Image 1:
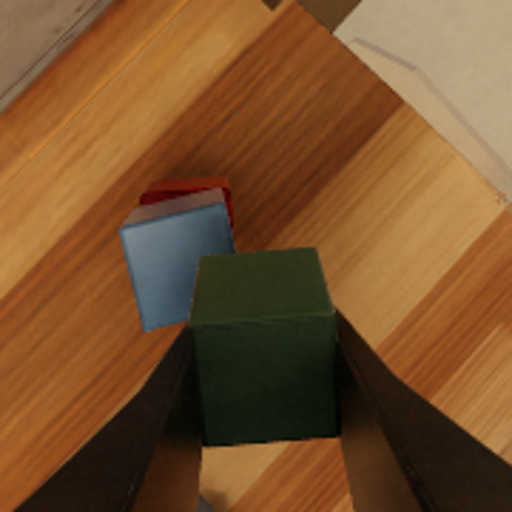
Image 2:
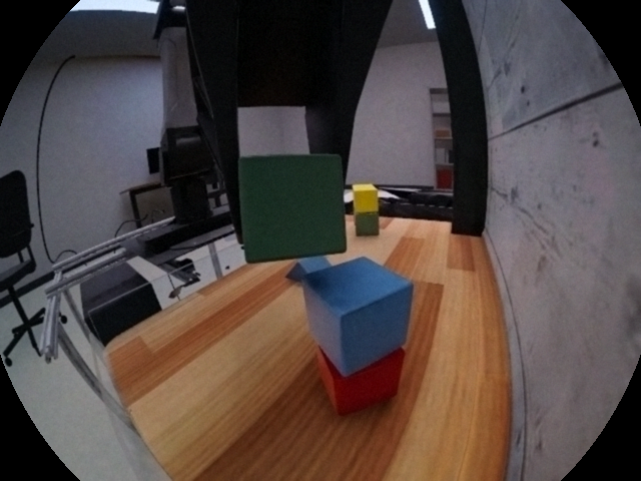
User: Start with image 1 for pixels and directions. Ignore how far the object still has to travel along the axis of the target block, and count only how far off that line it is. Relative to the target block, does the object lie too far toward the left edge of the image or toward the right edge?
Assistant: It lies too far toward the right edge.
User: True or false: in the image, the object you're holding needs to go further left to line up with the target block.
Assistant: True
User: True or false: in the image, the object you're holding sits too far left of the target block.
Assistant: False
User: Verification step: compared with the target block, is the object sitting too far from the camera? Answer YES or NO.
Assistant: YES
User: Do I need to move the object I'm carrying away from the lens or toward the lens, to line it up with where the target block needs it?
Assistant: I need to move it toward the lens.
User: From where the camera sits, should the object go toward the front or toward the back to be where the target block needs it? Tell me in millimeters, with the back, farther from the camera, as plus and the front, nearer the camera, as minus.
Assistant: -7.9 mm
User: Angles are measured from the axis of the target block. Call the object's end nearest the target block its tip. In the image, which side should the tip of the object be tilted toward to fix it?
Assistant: Left
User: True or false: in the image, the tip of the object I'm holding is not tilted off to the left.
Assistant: True
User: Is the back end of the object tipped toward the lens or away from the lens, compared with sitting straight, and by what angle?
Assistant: Away from the lens, 12°
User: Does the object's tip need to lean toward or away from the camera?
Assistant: It needs to lean away from the camera.
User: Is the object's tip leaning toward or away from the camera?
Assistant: It's leaning toward the camera.
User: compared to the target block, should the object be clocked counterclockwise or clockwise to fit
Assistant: counterclockwise
